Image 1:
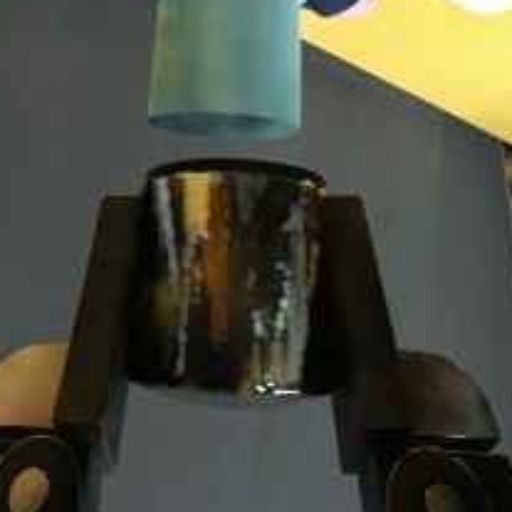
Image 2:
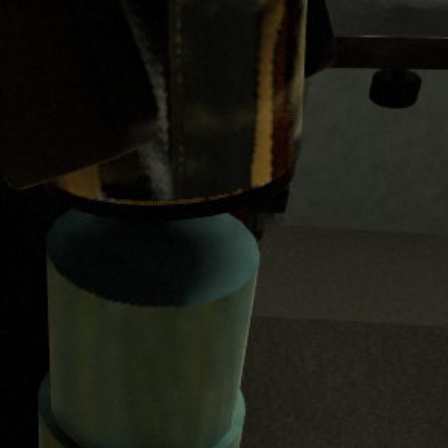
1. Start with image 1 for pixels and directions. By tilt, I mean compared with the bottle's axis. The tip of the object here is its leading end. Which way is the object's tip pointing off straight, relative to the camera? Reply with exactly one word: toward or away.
away

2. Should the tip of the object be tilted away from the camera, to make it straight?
No

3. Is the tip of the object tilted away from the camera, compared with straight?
Yes

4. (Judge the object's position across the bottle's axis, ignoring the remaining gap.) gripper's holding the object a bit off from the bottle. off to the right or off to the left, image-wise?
to the right

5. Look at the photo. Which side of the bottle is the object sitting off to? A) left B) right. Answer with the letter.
B

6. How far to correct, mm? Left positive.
3 mm
